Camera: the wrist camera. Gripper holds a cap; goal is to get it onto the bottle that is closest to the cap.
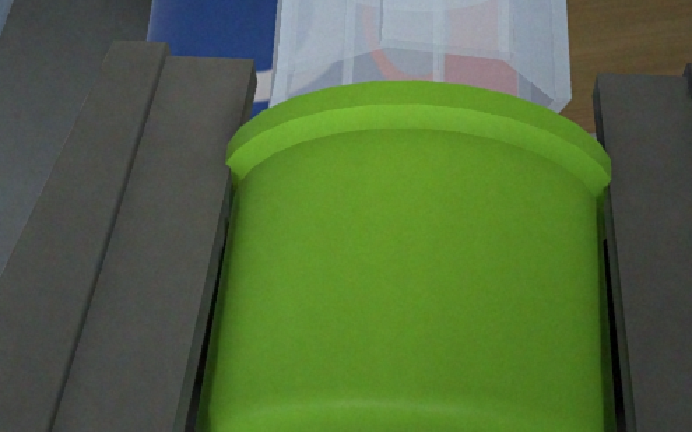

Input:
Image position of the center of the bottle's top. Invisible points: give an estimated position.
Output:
(415, 109)

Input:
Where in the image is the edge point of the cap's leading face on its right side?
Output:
(614, 200)

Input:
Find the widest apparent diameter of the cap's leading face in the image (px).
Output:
396

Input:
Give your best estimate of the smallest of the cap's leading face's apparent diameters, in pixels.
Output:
190

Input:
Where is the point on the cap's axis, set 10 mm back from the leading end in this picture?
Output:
(412, 305)

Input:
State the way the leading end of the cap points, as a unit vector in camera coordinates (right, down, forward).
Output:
[0.05, -0.83, 0.56]

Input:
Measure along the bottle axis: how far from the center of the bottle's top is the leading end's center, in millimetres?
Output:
8 mm

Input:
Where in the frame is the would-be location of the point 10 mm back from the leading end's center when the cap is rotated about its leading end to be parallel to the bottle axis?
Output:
(415, 311)

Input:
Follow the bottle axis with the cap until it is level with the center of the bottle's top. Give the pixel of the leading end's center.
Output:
(418, 107)

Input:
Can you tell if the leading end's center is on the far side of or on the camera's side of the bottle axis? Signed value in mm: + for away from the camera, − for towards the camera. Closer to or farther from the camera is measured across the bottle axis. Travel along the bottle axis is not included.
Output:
0

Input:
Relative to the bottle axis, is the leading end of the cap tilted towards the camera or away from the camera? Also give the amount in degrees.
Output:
10° away

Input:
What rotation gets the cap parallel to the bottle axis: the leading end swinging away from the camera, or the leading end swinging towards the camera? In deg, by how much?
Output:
10° towards
